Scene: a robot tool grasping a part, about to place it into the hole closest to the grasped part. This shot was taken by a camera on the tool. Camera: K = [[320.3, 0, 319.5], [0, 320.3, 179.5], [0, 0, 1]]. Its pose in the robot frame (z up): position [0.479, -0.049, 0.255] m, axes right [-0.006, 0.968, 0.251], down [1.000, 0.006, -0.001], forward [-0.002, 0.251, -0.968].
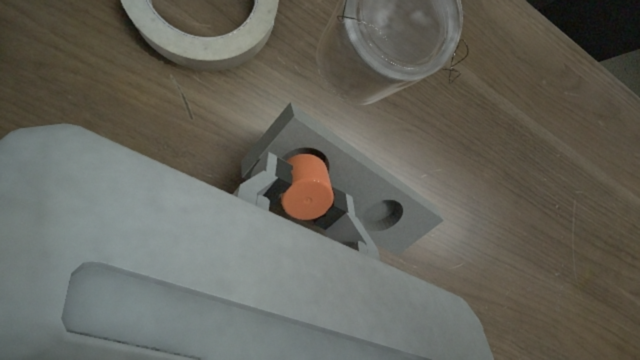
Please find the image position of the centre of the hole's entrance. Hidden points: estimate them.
(303, 170)
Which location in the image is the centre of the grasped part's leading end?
(303, 174)
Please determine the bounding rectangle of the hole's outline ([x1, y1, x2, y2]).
[276, 147, 329, 190]
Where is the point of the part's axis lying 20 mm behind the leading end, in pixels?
(307, 195)
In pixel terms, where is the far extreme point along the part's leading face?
(308, 192)
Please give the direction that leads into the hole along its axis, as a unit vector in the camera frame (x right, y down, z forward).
[-0.19, -0.62, 0.76]
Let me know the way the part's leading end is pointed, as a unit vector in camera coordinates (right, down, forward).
[-0.13, -0.57, 0.81]
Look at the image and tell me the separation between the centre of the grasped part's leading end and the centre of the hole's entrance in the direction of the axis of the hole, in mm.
4 mm
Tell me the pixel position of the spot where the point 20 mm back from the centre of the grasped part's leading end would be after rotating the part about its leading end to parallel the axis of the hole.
(309, 197)
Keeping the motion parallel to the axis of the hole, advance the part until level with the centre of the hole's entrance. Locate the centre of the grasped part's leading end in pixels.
(302, 169)
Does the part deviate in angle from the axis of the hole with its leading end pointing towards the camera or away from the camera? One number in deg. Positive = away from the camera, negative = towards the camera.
5
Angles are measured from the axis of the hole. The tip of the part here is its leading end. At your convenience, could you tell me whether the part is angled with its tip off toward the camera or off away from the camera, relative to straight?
Away
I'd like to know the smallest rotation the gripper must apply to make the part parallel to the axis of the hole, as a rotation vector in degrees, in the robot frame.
[-4, 4, 3]
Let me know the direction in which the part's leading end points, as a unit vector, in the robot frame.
[-0.57, 0.08, -0.82]
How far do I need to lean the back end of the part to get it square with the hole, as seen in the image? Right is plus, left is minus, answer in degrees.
3°
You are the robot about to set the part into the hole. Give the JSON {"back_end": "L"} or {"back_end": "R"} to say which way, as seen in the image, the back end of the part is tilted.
{"back_end": "L"}
